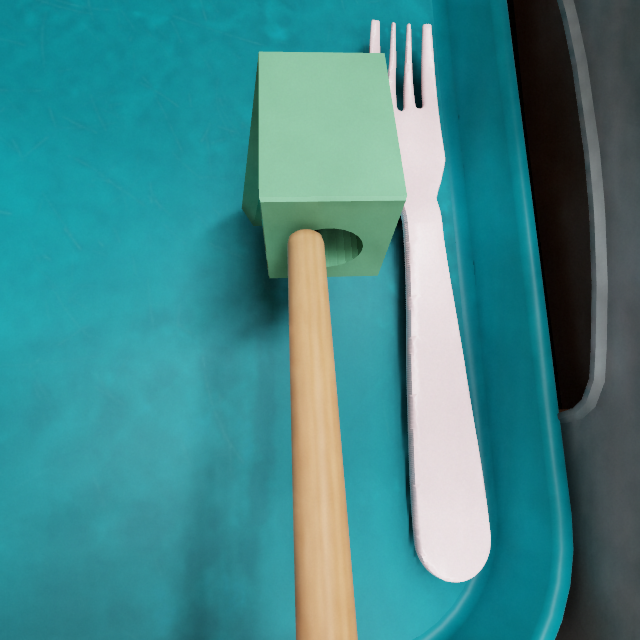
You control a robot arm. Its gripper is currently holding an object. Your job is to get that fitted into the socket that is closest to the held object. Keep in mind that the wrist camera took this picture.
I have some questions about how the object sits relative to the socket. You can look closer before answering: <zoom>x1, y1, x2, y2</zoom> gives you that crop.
<zoom>110, 170, 470, 530</zoom>
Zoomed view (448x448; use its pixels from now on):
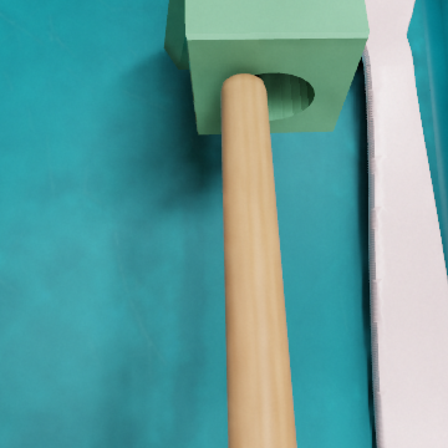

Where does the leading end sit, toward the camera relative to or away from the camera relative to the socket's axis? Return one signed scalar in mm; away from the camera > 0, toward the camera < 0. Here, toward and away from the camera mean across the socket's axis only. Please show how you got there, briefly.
Leading end at [242, 82], socket at [269, 98]
Gap along the axis ≈ 1.2 mm
Pushed straight in, it lands at [242, 73]
Its miss has a component of 26.8 px toward the camera
Scale that way ≈ 4.72 px/mm
Offset = 26.8 / 4.72 = 5.7 mm
Final answer: -5.7

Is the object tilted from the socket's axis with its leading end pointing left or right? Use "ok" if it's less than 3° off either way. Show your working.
Leading end at [242, 82]
20 mm back along its center line: [252, 259]
If it were straight, that would be at [251, 258]
The difference has a component of 0.6 px right
At about 10.32 px/mm, that's 0.6 / 10.32 = 0.1 mm
Its tail end leans asin(0.1 / 20) = 0° that way
Final answer: ok

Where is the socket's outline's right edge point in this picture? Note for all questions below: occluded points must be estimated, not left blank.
[314, 95]

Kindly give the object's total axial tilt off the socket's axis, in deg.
1
